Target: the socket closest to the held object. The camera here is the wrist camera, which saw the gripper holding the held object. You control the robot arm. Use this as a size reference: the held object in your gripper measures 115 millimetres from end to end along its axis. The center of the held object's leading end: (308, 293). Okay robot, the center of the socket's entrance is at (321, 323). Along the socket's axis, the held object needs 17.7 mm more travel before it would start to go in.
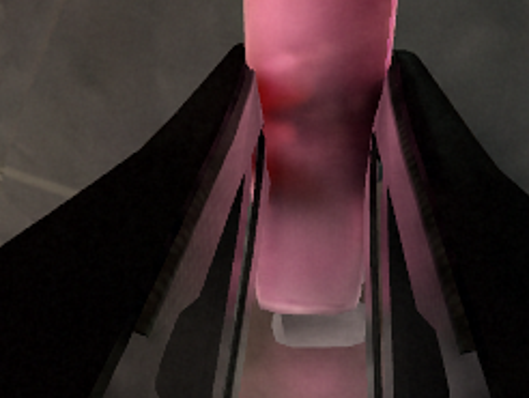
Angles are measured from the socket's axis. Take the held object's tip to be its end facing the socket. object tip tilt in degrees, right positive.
-4
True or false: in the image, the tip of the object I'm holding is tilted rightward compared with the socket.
False
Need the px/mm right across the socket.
4.6
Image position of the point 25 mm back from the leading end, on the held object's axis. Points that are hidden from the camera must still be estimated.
(311, 221)
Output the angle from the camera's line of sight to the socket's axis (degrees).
28
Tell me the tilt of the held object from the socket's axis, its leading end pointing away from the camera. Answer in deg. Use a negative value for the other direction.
-1
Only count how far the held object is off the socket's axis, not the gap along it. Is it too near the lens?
Yes
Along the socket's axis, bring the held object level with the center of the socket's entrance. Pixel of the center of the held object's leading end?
(312, 332)
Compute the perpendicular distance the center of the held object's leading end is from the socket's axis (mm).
3.1
